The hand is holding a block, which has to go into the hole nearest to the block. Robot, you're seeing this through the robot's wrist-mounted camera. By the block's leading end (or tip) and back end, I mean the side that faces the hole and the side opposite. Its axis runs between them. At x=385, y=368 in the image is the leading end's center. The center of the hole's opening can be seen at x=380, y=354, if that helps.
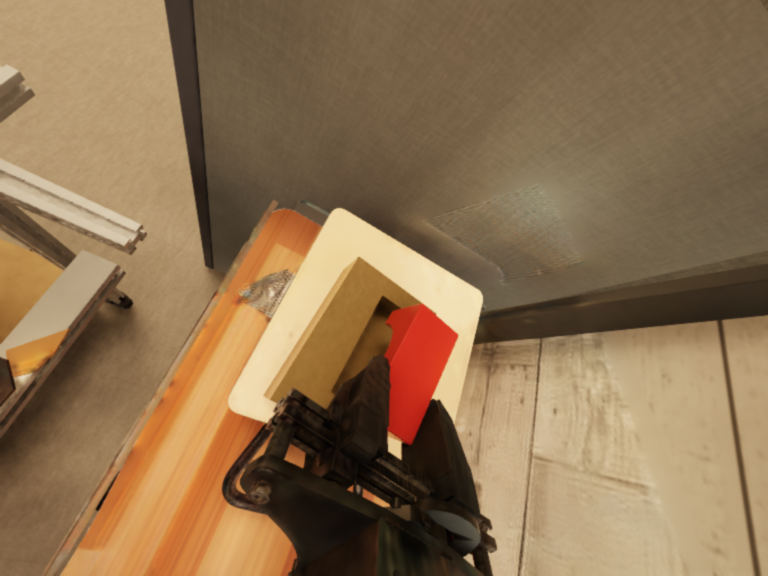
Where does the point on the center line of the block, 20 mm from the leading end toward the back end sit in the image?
x=405, y=369
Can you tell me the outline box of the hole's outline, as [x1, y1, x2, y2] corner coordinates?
[330, 295, 421, 419]
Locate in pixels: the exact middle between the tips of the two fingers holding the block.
x=396, y=392
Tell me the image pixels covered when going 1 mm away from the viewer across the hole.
1.5
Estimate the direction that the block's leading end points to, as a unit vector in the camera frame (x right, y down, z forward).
[-0.50, 0.20, 0.85]
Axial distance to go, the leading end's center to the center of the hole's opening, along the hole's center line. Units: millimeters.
8.1 mm
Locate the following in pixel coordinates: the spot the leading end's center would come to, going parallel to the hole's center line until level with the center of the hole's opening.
x=379, y=368
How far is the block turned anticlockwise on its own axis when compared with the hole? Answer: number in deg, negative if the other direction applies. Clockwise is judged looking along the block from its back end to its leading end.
-3
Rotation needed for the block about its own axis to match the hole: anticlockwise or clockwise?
anticlockwise
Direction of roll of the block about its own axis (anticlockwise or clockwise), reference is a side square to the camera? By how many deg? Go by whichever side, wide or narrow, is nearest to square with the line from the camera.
29° clockwise
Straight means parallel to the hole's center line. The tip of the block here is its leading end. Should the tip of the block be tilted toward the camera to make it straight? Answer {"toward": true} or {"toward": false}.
{"toward": false}
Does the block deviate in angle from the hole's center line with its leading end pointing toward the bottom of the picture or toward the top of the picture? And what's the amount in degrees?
2° up
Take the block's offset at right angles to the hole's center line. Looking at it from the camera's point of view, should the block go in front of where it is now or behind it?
behind
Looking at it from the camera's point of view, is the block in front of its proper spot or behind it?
front
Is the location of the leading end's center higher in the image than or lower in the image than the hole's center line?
lower
